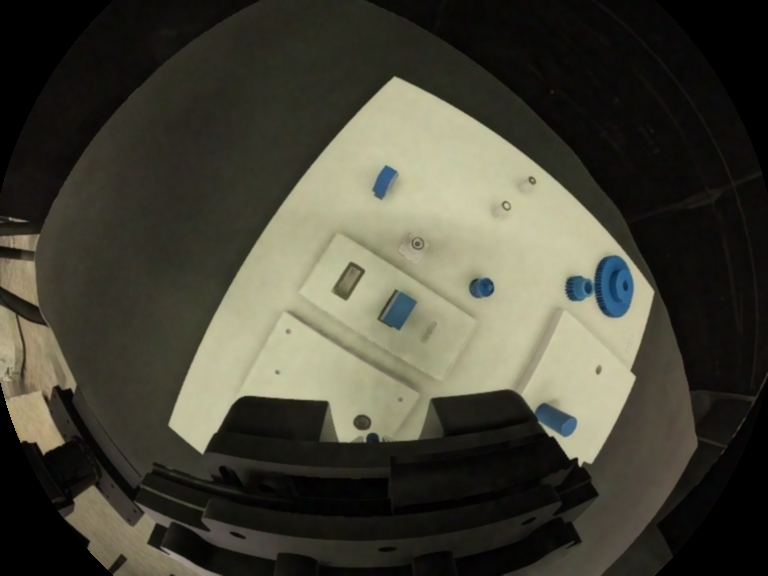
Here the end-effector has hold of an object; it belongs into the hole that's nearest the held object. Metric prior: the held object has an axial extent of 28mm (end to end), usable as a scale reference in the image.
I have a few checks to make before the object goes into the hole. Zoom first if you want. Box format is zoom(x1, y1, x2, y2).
zoom(320, 380, 420, 480)
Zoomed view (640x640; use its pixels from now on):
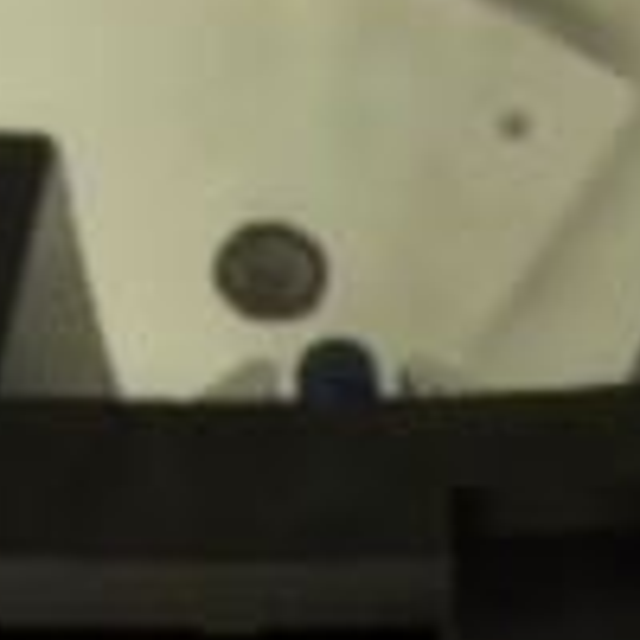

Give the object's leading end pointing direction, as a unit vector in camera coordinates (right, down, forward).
[-0.07, 0.08, 0.99]

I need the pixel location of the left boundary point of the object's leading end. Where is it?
(295, 371)

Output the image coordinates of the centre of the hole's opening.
(270, 273)

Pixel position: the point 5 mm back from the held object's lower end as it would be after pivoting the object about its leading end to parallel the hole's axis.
(338, 392)

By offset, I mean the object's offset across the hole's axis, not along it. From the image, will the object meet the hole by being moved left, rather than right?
Yes

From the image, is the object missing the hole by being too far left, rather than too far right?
No

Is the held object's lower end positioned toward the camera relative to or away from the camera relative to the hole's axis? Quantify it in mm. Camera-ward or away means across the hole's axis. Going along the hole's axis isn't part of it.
3.4 mm away

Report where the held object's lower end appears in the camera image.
(336, 370)

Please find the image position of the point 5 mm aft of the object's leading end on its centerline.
(337, 391)

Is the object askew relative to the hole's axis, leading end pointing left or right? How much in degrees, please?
Can't tell exactly from this view: probably between 11 degrees left and 17 degrees right. I'd look again from closer, or from another side.

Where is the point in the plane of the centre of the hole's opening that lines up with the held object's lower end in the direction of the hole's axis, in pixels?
(329, 297)

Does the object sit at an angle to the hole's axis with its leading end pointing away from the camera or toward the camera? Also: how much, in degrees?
Hard to tell from this view: probably between 24 degrees toward and 8 degrees away. A closer look or another angle would help.
